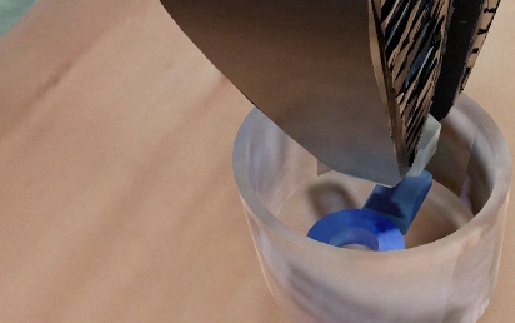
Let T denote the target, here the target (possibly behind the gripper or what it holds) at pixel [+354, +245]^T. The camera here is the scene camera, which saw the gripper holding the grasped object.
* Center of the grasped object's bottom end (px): (391, 149)
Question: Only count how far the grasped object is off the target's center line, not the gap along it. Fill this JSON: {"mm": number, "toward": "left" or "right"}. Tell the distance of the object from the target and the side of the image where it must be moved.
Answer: {"mm": 5, "toward": "left"}
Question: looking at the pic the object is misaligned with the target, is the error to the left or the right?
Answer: to the right
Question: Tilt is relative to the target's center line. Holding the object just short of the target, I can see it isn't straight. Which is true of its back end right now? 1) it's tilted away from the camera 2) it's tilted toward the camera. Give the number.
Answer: 1
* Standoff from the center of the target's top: 20 mm
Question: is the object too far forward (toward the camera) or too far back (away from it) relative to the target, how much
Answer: too far back, 1 mm
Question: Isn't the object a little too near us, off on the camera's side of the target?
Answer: No
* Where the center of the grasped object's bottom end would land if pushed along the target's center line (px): (389, 240)
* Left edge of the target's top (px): (303, 243)
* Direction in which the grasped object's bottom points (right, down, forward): [-0.06, 0.78, 0.62]
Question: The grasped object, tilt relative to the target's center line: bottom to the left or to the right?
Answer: Left
